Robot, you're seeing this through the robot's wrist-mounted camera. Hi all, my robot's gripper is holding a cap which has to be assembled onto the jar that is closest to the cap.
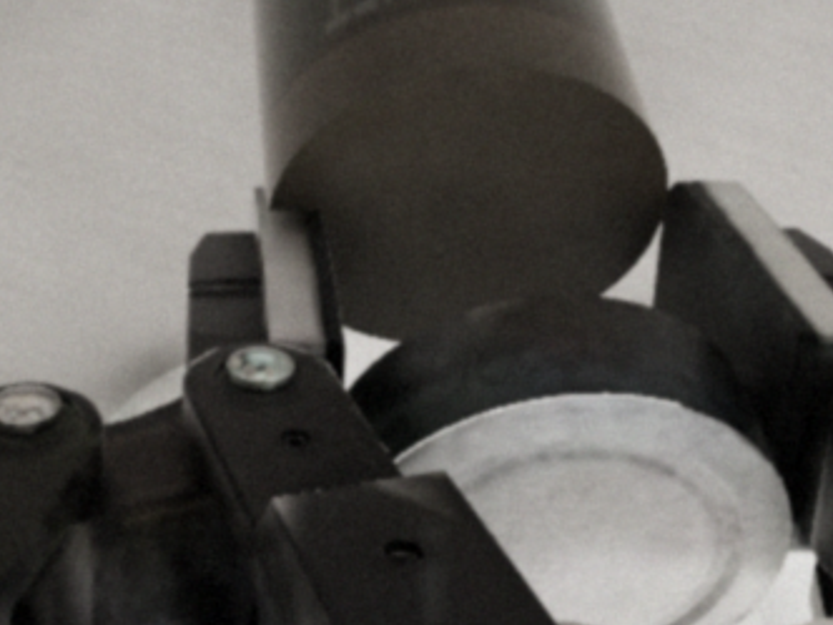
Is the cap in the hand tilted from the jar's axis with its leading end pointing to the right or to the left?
Left

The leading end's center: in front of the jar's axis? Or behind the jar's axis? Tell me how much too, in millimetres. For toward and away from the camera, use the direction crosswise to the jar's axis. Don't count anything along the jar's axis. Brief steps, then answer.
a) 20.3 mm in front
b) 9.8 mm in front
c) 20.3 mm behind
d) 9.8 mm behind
Leading end at (532, 453), jar at (466, 218)
Gap along the axis ≈ 22.2 mm
Pushed straight on, it lands at (494, 276)
Its miss has a component of 62.7 px away from the viewer
Scale that way ≈ 6.43 px/mm
Offset = 62.7 / 6.43 = 9.8 mm
=> d

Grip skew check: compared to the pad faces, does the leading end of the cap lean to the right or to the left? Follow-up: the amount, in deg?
Left, 1°

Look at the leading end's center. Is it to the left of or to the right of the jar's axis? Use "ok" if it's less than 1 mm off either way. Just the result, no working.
Right

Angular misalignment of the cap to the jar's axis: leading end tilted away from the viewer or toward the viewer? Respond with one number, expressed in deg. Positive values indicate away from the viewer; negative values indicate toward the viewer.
7

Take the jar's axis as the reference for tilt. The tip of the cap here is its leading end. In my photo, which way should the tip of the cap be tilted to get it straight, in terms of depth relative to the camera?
Toward the camera

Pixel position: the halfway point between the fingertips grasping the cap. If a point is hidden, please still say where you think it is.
(482, 258)

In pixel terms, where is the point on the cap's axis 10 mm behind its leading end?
(553, 538)

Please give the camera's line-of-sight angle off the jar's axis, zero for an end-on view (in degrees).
48°

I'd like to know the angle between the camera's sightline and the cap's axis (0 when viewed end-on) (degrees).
50°

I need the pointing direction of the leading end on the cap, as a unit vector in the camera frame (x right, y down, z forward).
[-0.04, -0.60, 0.80]

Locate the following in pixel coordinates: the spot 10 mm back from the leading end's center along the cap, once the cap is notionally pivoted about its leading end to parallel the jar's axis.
(552, 546)

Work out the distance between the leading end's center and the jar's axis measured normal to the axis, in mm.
9.9 mm
